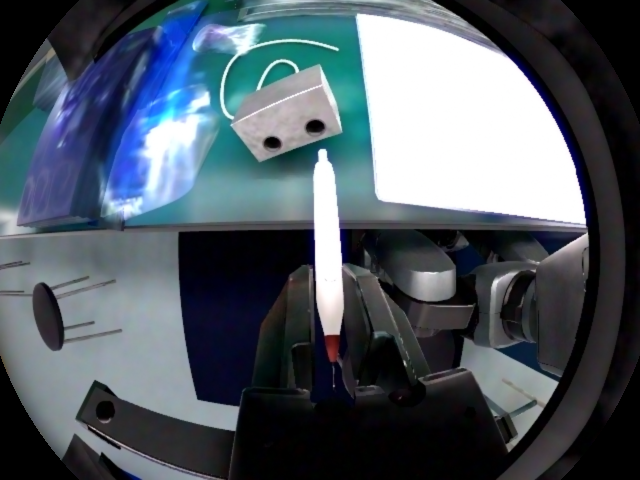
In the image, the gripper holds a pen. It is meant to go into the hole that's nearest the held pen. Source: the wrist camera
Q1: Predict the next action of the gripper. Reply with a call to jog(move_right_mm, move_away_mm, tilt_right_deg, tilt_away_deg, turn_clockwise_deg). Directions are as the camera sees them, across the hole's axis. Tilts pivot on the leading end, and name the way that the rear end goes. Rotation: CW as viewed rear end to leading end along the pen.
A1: jog(-4.1, -0.6, 0, -2, 0)
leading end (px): [322, 152]
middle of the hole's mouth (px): [315, 127]
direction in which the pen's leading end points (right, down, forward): [-0.03, -0.88, 0.48]
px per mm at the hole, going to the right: 1.4
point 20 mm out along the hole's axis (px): [315, 143]
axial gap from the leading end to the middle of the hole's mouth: 2.92 cm
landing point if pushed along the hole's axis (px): [320, 128]
